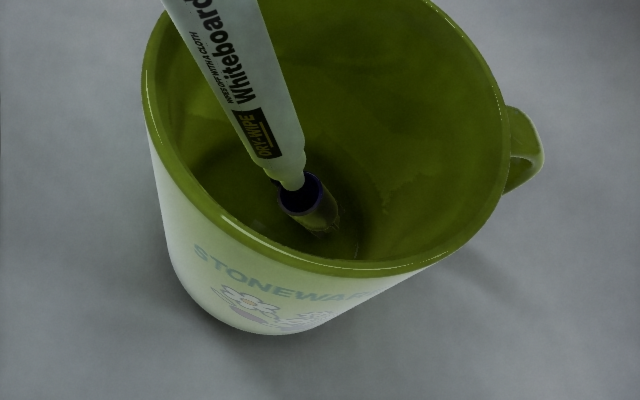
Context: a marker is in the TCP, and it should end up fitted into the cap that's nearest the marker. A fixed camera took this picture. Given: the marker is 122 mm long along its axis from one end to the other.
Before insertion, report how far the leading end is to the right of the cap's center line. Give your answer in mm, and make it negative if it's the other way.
+0.2
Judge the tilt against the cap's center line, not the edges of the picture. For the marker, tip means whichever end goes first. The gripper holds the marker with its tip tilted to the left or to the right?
The tip is tilted to the left.
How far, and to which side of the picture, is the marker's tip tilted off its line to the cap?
6° to the left
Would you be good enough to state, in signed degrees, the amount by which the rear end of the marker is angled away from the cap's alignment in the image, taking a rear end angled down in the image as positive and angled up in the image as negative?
-8°
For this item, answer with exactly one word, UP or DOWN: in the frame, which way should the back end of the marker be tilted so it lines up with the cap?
DOWN
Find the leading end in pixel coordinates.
(298, 190)
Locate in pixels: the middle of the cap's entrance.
(299, 192)
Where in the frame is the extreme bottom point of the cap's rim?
(299, 212)
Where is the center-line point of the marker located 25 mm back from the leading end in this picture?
(279, 151)
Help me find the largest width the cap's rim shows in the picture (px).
41
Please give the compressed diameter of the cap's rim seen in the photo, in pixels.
37
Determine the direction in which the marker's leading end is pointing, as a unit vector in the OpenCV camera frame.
[0.15, 0.41, 0.90]
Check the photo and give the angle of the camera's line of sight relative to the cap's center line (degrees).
25
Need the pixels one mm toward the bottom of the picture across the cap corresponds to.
2.9
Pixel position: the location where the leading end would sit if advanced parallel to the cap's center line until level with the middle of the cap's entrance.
(300, 192)
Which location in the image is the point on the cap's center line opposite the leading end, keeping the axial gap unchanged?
(297, 190)
